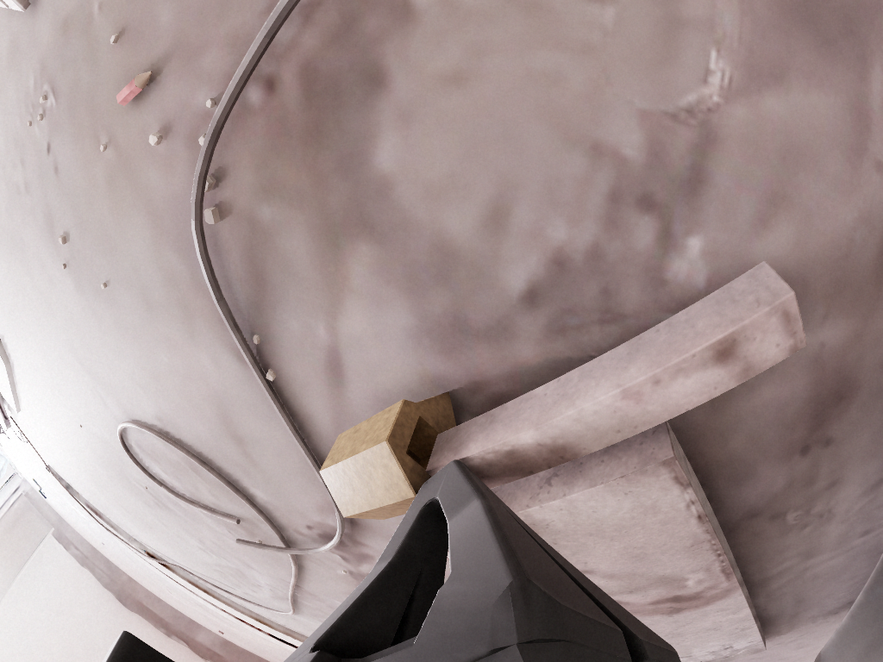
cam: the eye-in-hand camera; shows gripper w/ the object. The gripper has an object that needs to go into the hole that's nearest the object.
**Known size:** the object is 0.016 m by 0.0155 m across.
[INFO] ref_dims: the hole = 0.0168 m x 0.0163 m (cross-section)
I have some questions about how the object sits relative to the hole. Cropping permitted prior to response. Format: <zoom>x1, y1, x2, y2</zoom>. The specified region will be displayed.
<zoom>390, 320, 660, 590</zoom>
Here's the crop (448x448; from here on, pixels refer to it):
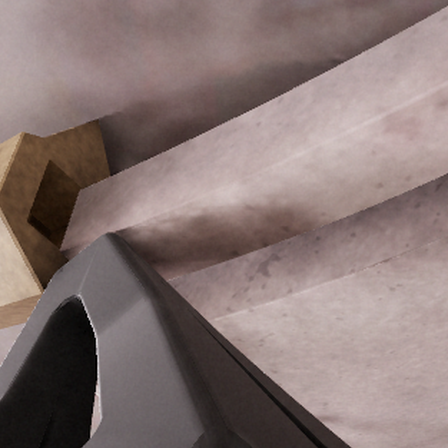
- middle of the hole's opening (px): [68, 215]
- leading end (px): [96, 243]
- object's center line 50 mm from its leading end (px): [330, 147]
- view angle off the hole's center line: 50.5°
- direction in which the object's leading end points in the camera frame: [-0.71, 0.47, 0.53]
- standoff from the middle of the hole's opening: 1 mm
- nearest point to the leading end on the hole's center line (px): [73, 212]
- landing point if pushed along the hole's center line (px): [91, 245]
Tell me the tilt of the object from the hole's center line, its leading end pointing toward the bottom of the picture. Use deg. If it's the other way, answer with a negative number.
-0.6
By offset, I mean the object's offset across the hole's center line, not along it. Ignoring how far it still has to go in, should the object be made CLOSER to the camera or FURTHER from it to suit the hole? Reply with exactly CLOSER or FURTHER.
CLOSER
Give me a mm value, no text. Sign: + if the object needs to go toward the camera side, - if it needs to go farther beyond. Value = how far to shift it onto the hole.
3
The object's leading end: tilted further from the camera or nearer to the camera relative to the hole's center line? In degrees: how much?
further, 1.6°
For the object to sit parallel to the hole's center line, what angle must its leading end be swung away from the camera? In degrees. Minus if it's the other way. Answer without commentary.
-1.6
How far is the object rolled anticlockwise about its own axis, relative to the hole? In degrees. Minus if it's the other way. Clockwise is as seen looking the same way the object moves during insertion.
0.0
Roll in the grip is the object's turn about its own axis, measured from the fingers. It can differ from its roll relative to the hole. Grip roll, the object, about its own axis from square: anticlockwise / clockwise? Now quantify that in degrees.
anticlockwise, 1.1°
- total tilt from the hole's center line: 1.8°
